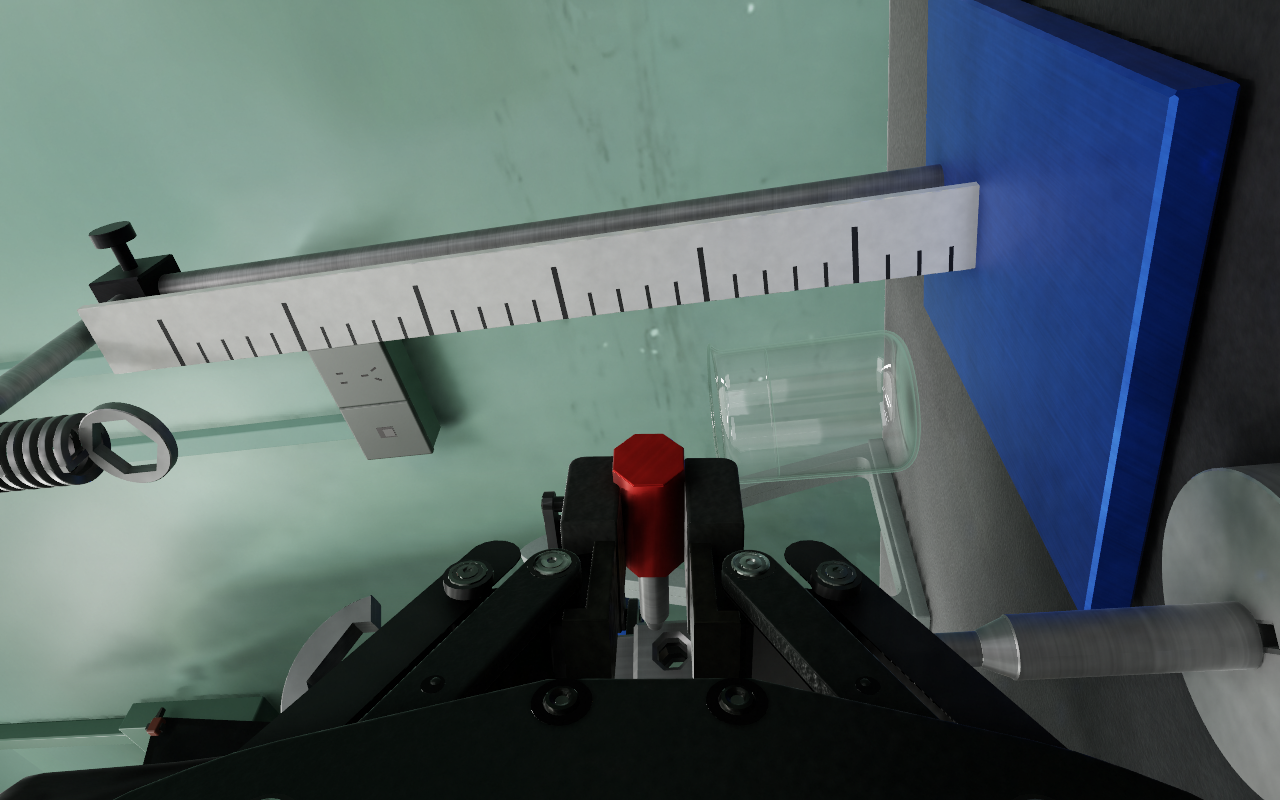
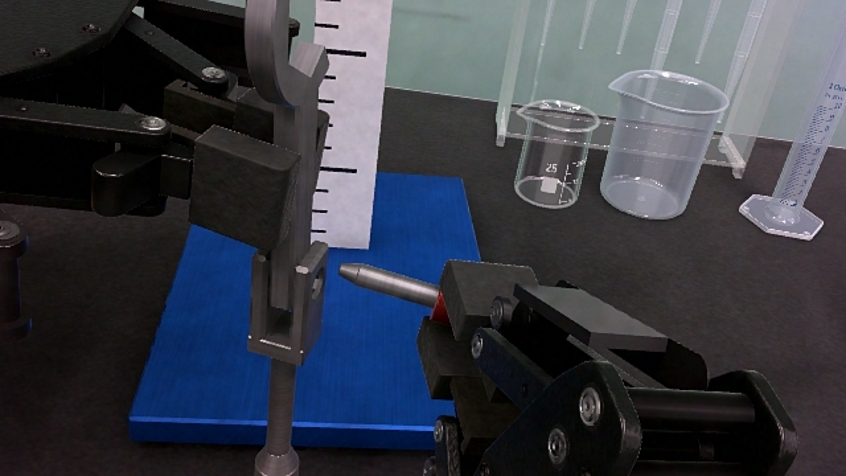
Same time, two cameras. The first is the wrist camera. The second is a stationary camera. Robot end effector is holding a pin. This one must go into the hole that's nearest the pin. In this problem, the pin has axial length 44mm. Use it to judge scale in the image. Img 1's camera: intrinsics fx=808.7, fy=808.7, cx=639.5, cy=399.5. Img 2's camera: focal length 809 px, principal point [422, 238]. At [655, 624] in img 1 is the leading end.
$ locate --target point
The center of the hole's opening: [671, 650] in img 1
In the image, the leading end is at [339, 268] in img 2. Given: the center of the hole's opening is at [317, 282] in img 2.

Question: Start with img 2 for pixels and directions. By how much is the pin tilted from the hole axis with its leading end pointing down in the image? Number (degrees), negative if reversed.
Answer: -1
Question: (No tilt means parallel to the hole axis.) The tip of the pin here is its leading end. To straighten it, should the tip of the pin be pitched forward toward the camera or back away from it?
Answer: The tip should be pitched back away from the camera.
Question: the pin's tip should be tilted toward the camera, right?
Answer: no
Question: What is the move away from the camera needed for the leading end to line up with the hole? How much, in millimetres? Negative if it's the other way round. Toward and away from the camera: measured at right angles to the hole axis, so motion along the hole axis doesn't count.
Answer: -1.4
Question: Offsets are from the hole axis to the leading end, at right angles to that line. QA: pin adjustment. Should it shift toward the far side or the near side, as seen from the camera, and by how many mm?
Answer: Near side, 1.4 mm
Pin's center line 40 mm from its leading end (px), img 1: [649, 475]
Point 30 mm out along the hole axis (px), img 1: [646, 573]
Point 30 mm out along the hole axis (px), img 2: [453, 320]
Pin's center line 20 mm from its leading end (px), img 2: [428, 295]
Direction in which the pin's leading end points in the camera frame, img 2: [-0.96, -0.29, -0.03]
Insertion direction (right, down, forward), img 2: [-0.96, -0.26, 0.14]
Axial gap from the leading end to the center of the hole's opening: 3.3 mm
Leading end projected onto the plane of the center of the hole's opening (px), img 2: [324, 264]
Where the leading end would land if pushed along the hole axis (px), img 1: [658, 632]
